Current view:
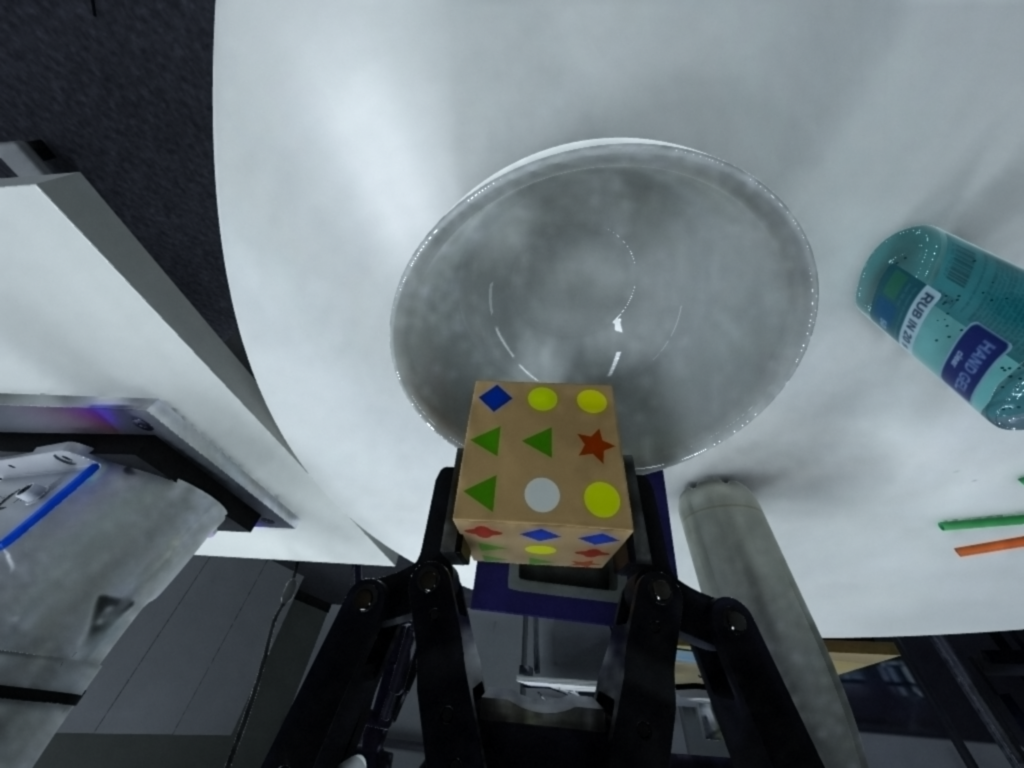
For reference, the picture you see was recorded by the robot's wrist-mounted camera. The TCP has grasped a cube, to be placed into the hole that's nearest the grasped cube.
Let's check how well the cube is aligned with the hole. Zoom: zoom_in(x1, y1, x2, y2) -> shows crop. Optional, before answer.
zoom_in(340, 350, 680, 690)
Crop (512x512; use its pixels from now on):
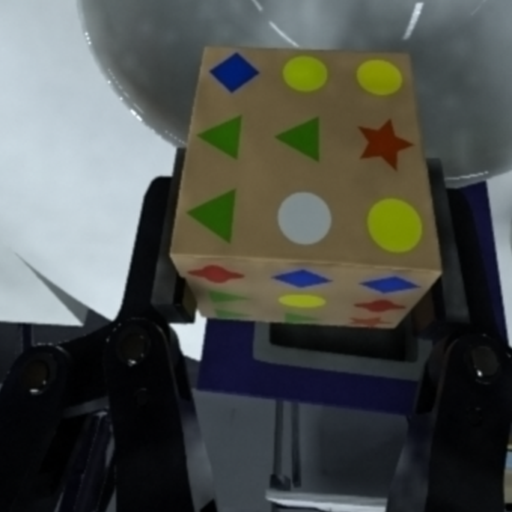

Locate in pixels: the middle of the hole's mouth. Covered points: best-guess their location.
(345, 272)

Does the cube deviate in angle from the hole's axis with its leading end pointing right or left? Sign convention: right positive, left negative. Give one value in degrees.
7

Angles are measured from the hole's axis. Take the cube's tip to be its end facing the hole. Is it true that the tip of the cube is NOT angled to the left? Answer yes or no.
yes

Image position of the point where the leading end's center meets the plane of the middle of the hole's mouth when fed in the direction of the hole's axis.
(276, 262)

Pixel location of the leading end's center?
(298, 227)

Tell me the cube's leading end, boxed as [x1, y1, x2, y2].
[201, 146, 397, 329]

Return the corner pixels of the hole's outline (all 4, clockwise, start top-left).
(280, 192), (411, 209), (419, 363), (267, 345)

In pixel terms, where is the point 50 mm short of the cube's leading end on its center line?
(302, 147)

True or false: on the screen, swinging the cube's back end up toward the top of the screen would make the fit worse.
True

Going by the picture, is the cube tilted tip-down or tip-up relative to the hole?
tip-down

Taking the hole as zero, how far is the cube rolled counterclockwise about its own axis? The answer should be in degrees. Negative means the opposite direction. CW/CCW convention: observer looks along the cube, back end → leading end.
3

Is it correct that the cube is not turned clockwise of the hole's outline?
Yes

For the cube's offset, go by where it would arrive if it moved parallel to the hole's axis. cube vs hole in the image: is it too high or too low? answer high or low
high

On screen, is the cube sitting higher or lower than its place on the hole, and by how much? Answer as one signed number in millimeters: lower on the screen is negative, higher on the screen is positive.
+3 mm

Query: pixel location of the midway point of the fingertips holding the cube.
(301, 157)

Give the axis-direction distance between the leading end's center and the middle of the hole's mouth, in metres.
0.060 m

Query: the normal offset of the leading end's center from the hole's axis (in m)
0.028 m
